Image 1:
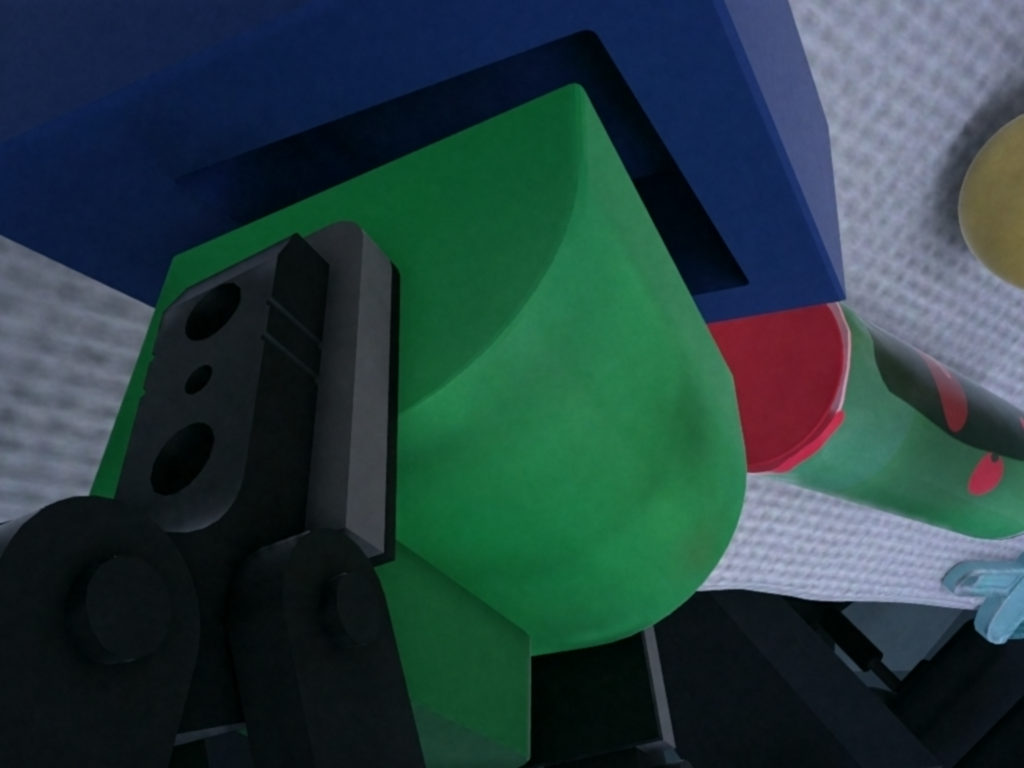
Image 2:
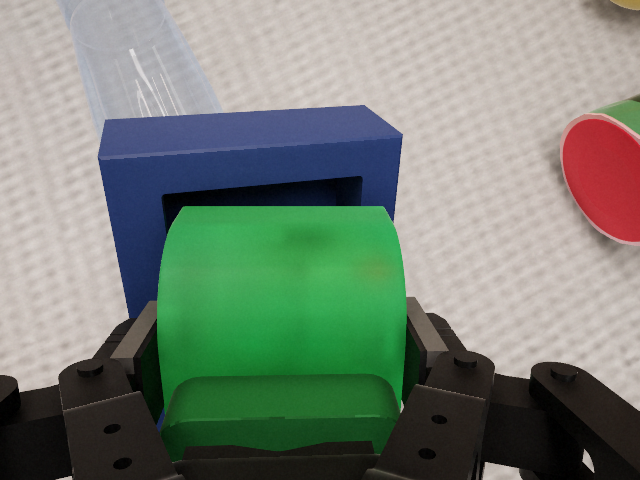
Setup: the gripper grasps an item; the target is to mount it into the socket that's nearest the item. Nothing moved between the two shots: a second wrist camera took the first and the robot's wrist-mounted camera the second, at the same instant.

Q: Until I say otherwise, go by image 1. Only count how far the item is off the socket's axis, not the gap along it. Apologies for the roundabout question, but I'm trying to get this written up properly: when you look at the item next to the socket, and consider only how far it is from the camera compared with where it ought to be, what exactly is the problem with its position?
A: It's too far from the camera
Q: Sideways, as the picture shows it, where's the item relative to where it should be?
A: Too far left
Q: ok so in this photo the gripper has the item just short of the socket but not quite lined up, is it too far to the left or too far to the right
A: too far to the left
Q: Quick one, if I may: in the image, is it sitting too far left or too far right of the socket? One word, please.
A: left
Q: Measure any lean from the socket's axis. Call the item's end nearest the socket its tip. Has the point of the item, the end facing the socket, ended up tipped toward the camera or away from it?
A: Away from it
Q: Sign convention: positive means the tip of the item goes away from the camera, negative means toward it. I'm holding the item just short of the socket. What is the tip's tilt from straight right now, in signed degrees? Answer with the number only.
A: 16
